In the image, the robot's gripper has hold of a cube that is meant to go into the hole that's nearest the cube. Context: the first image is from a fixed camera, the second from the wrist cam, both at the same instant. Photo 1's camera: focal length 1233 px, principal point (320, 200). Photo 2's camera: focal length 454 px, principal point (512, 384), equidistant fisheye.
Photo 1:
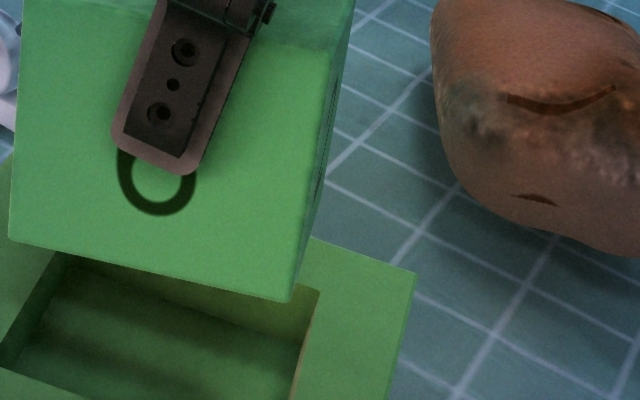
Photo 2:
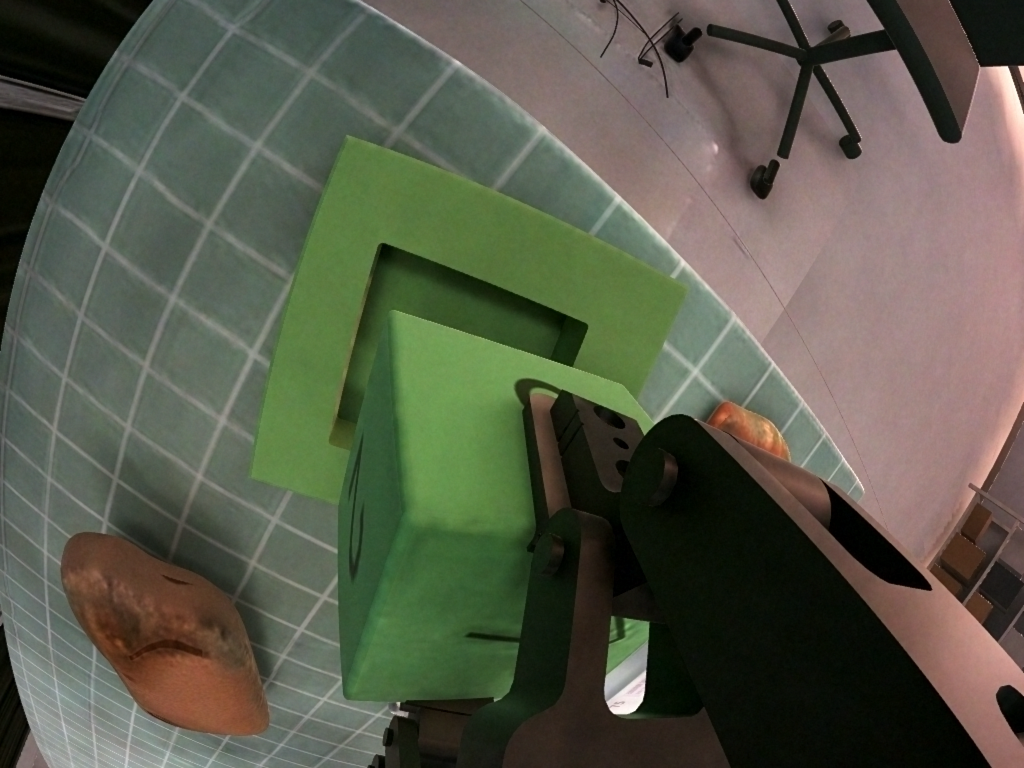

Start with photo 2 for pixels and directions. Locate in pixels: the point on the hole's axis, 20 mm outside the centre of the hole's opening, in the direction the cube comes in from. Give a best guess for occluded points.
(461, 406)
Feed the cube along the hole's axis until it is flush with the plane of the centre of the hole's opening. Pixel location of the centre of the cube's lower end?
(463, 407)
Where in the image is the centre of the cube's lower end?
(475, 447)
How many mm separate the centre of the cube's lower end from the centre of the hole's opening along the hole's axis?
29.8 mm
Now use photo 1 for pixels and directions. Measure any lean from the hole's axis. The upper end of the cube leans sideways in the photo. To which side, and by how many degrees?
Left, 6°
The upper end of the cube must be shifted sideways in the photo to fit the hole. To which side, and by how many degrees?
Right, 6°
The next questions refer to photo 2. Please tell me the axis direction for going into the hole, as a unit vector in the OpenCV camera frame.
[-0.21, -0.34, 0.92]
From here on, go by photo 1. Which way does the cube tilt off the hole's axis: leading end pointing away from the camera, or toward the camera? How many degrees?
Toward, 11°
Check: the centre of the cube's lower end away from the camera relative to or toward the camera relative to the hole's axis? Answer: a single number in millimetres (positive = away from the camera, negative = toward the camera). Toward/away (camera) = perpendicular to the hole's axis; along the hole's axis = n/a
+8.2
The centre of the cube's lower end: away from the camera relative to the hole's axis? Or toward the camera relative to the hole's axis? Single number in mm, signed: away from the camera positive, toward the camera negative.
+8.2
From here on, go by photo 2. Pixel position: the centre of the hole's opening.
(455, 383)
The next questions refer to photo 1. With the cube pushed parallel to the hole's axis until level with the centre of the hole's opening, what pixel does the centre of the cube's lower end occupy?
(157, 301)
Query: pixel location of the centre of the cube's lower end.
(177, 219)
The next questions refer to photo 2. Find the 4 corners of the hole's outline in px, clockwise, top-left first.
(380, 242), (596, 326), (517, 495), (318, 440)
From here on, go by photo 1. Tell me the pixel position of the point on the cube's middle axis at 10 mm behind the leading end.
(182, 185)
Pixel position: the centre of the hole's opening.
(170, 324)
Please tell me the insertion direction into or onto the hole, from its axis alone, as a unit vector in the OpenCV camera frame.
[-0.26, 0.79, 0.56]
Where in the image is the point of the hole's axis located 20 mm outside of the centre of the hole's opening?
(184, 270)
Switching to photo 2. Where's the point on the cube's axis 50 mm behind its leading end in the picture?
(521, 591)
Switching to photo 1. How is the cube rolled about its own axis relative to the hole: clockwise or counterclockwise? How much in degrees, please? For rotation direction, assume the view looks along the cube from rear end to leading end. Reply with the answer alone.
0°
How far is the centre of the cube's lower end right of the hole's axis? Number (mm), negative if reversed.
-4.9
